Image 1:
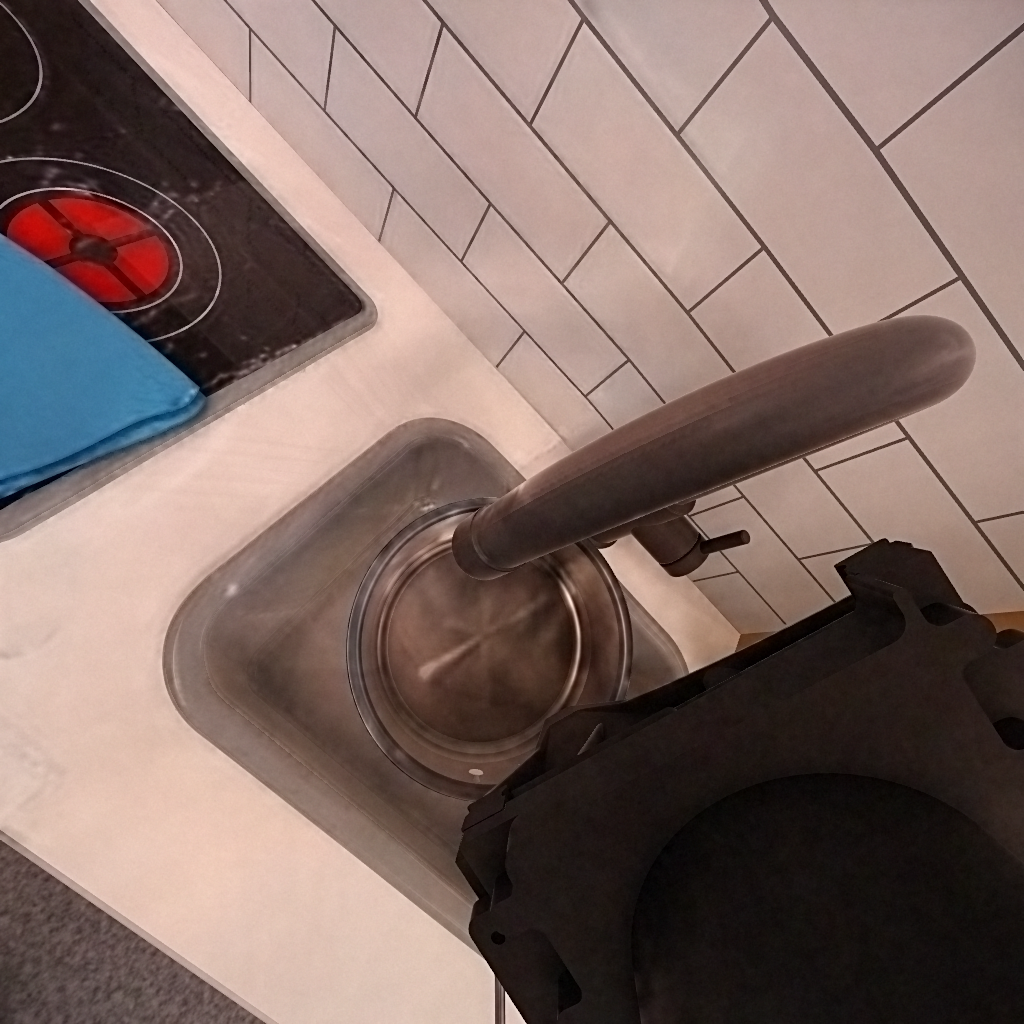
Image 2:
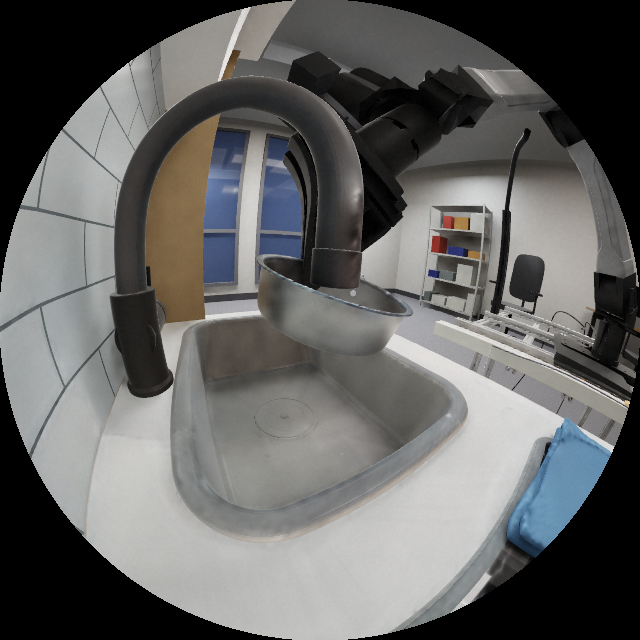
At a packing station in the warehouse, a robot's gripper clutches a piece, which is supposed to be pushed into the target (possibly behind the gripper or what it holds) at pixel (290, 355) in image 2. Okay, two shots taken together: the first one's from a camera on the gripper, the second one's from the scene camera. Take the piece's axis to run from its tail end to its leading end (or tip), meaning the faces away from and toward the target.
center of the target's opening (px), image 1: (503, 667)
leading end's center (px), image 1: (484, 638)
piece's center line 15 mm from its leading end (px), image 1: (492, 636)
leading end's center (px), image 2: (322, 321)
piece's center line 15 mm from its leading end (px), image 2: (329, 300)
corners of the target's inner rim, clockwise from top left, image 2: (190, 322), (313, 311), (468, 397), (204, 528)
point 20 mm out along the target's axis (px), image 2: (291, 332)
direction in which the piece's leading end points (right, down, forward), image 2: [-0.31, 0.88, 0.35]
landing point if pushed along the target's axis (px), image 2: (318, 370)
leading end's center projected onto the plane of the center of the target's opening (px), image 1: (450, 643)
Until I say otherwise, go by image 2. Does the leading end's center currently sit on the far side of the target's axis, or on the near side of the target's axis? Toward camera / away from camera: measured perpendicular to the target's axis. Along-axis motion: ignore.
near side
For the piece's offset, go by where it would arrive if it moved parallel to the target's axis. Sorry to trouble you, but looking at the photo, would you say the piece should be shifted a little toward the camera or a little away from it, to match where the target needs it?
away
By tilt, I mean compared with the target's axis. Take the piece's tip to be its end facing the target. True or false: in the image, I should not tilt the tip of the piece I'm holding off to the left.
True
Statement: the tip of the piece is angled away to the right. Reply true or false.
false
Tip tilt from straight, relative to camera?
4° away from the camera.
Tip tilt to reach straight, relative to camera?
4° toward the camera.
